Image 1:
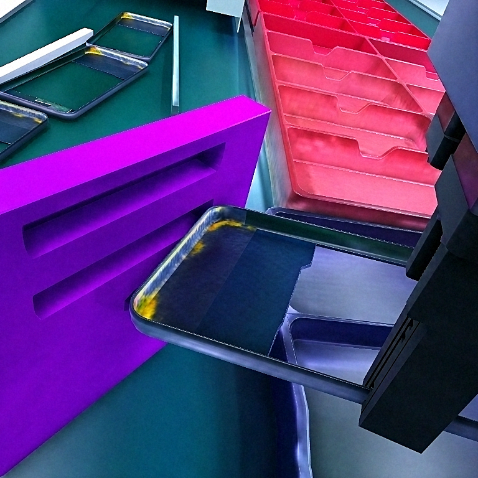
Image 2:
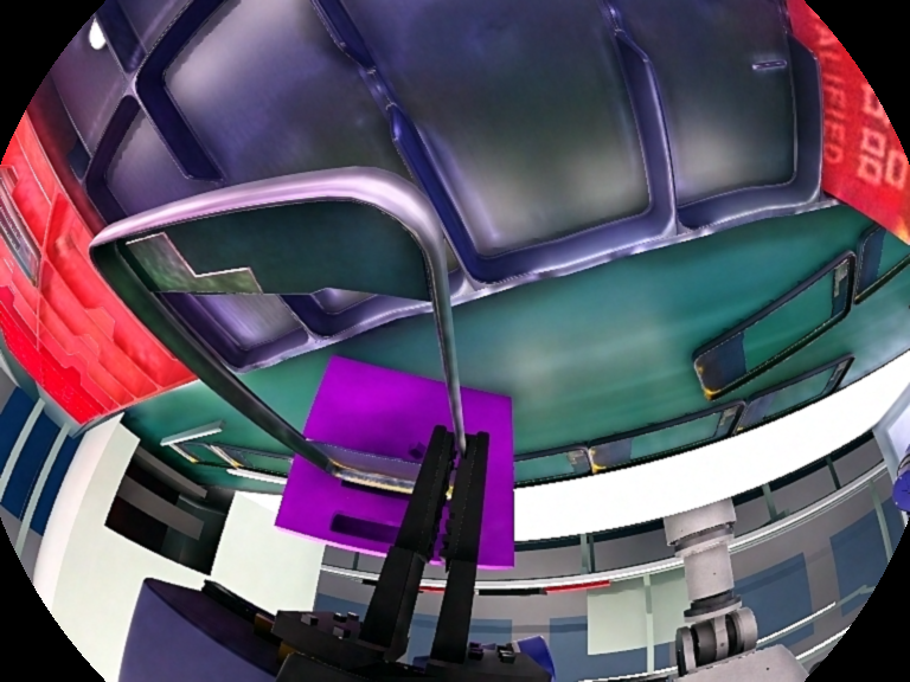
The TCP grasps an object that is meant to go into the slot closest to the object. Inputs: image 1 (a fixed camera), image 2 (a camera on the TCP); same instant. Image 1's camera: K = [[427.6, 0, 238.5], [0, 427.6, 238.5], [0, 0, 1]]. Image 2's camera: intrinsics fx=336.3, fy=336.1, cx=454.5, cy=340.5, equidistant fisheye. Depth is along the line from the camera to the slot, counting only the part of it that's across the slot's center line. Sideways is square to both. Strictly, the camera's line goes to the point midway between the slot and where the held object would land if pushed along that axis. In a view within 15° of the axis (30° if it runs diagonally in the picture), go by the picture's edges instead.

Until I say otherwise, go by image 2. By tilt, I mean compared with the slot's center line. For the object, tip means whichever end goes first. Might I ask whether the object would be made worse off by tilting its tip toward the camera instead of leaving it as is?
No

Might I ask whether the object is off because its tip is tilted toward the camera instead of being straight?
No

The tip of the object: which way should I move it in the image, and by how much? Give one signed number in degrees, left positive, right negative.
15°

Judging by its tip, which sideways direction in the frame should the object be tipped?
Left

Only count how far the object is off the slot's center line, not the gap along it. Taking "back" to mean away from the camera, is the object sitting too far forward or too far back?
too far forward

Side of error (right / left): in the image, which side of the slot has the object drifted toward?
Left

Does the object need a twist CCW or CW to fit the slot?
It needs a 4° twist CCW.
